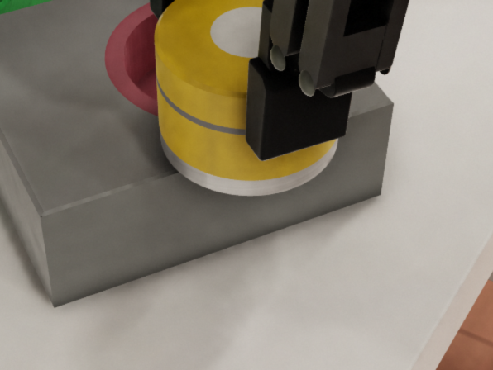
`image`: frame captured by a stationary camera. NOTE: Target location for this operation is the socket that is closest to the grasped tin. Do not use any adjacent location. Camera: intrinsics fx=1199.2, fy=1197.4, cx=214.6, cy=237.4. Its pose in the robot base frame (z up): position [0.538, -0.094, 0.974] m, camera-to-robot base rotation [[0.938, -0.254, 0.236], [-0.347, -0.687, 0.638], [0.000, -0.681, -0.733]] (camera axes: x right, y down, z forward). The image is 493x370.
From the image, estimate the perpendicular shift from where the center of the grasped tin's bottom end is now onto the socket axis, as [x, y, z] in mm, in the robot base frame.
[3.8, 32.6, 0.0]
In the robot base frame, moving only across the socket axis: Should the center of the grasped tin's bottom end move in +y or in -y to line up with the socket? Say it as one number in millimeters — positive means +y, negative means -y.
+32.6
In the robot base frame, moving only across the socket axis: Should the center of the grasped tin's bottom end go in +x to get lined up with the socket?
Yes
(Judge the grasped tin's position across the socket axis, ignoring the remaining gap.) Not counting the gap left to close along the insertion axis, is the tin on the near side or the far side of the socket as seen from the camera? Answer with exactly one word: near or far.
near
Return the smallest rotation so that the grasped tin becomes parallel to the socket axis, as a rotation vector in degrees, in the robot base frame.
[0, 0, 0]
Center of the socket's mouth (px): [213, 53]
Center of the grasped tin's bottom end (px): [249, 133]
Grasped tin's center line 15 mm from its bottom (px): [250, 79]
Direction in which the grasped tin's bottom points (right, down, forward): [0.01, 0.68, 0.74]
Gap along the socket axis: 3.7 mm
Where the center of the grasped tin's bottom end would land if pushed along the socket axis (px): [248, 146]
